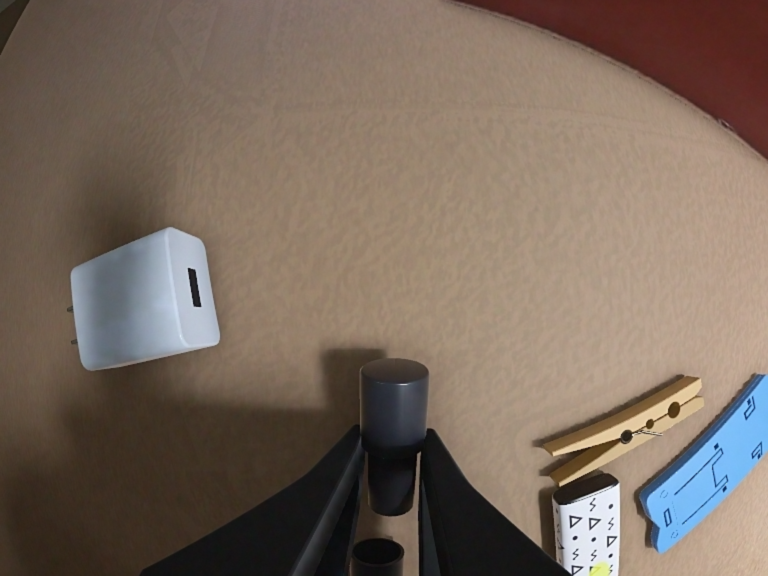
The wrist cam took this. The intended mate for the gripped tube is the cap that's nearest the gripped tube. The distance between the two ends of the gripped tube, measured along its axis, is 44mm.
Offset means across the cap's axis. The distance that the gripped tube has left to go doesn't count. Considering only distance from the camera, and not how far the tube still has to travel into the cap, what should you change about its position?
Move it farther from the camera
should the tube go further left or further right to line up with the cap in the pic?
further left
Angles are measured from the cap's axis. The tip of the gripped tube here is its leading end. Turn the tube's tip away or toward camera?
toward
